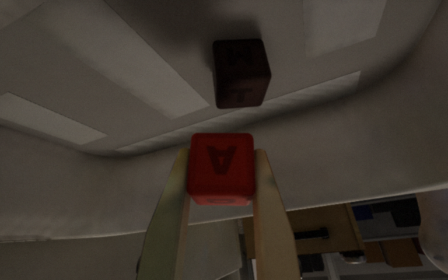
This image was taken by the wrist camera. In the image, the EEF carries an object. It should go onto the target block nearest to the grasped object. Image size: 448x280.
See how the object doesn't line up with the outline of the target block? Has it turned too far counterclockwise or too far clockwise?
counterclockwise

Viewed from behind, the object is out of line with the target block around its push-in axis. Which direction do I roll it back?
Clockwise

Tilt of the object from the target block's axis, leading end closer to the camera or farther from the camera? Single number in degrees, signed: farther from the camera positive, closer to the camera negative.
2

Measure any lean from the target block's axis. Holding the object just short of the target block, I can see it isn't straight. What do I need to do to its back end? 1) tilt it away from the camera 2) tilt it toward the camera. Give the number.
1

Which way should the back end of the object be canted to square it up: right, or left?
It should be canted right.

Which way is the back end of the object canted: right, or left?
It's canted left.

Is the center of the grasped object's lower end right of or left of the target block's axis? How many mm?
Left, 16.6 mm

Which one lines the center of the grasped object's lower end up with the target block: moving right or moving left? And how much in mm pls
Right, 16.6 mm

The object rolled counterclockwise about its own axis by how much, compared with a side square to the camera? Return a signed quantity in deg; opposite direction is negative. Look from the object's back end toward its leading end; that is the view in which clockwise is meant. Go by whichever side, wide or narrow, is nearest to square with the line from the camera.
2

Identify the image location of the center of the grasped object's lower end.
(223, 143)

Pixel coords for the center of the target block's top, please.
(242, 95)

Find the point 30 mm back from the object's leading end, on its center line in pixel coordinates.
(221, 193)

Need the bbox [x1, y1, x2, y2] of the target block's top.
[217, 77, 272, 110]

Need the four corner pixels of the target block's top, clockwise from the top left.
(218, 80), (272, 77), (261, 107), (217, 110)

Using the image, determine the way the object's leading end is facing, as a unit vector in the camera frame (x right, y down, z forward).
[0.02, -0.90, 0.44]

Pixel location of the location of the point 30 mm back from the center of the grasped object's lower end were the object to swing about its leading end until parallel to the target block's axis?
(228, 193)

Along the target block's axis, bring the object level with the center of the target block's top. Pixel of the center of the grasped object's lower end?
(217, 101)

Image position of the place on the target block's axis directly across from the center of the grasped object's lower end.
(249, 138)
